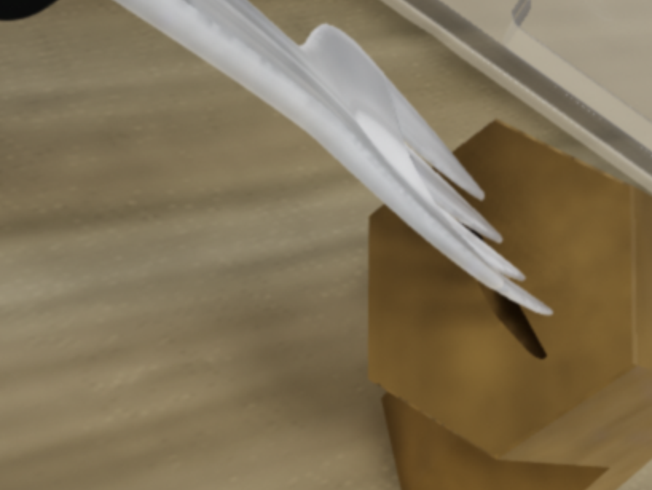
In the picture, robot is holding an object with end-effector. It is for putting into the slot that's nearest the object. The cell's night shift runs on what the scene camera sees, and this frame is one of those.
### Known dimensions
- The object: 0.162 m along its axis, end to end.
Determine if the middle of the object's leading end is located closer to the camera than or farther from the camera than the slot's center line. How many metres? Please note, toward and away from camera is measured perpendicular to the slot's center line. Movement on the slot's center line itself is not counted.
Closer, 0.0030 m

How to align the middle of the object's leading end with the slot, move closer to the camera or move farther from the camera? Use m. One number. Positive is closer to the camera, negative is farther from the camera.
-0.0030
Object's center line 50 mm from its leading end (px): (382, 149)
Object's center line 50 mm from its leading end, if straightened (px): (277, 173)
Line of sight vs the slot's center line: 28°
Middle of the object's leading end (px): (513, 256)

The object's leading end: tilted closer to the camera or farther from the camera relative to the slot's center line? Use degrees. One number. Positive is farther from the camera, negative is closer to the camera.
11
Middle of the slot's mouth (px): (493, 285)

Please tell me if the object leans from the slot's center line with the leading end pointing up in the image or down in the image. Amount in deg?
Down, 6°

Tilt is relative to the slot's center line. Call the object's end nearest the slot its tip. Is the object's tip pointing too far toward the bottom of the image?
Yes
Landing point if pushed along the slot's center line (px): (524, 260)
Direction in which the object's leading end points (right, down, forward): [0.25, 0.14, 0.96]
